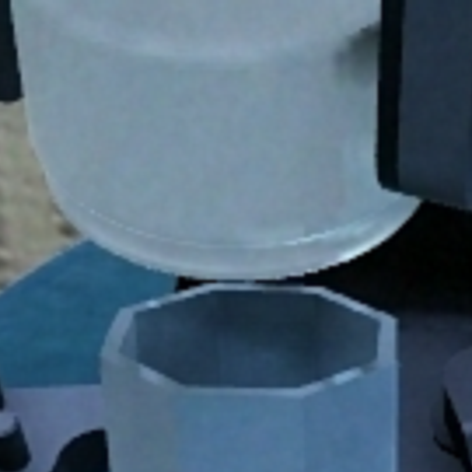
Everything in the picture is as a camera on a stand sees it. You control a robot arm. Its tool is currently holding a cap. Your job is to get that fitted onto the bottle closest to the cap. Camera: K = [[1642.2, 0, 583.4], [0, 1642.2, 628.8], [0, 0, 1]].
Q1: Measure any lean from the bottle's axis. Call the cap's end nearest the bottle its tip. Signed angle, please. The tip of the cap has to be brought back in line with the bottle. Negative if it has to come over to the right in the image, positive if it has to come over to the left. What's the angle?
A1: 2°

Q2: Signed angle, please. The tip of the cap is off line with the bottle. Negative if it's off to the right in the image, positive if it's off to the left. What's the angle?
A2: -2°

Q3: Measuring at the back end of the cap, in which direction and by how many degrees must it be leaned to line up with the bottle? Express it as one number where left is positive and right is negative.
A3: -2°

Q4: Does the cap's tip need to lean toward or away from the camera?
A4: It needs to lean toward the camera.
